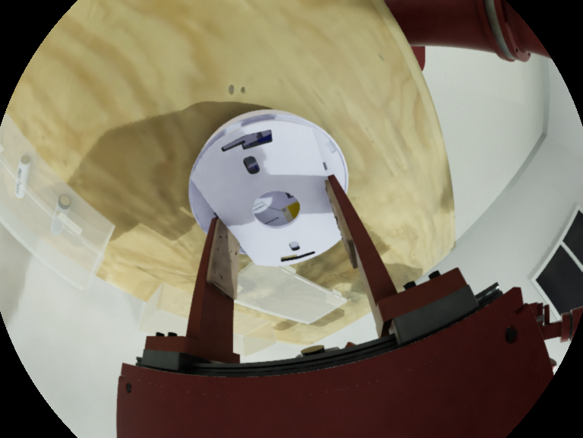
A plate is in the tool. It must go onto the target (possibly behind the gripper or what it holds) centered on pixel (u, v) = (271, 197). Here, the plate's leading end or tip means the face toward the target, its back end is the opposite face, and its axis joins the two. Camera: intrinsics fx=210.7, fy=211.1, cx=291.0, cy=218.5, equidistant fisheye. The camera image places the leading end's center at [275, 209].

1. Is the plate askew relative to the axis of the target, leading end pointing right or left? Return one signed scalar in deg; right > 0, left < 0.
+9

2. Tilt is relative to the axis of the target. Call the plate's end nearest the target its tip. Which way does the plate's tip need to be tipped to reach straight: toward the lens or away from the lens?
Away from the lens, by 2°.

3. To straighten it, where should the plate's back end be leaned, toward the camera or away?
It should be leaned toward the camera.
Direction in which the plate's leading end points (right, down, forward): [-0.08, -0.66, 0.75]
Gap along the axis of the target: 14 mm
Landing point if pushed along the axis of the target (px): [271, 195]
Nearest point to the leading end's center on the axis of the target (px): [275, 210]
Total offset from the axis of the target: 1 mm
